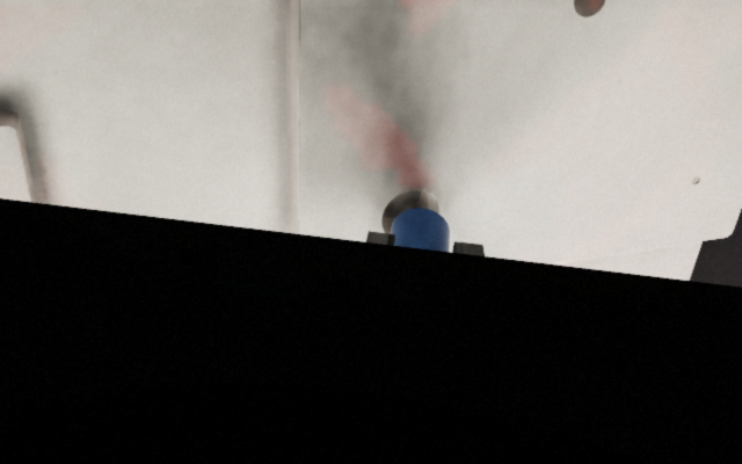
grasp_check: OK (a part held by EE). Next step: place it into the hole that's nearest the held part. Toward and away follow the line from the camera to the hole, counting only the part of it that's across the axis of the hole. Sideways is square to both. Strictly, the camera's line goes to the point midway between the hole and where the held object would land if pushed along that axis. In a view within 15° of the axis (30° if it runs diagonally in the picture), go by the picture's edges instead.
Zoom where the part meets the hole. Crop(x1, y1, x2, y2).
crop(340, 150, 460, 270)
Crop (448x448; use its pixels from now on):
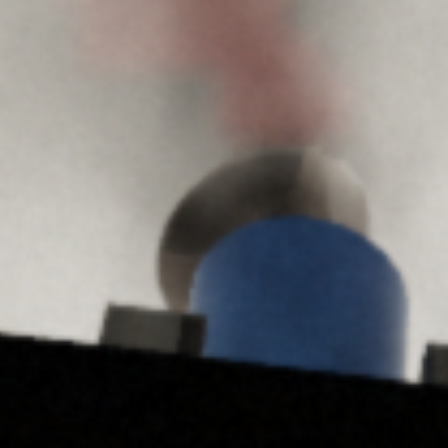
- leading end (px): (300, 298)
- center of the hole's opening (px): (265, 247)
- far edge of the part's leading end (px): (348, 375)
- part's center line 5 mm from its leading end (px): (296, 343)
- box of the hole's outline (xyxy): [159, 148, 370, 342]
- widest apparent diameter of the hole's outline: 225 px
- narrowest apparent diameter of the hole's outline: 178 px
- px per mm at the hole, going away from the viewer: 10.6
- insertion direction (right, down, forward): [-0.31, -0.52, 0.80]
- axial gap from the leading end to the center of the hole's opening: 7.0 mm
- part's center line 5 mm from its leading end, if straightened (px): (325, 334)
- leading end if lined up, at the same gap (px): (298, 295)
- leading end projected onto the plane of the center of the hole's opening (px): (267, 250)
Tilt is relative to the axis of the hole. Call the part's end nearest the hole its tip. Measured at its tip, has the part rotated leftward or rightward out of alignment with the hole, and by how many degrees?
Rightward, 24.2°
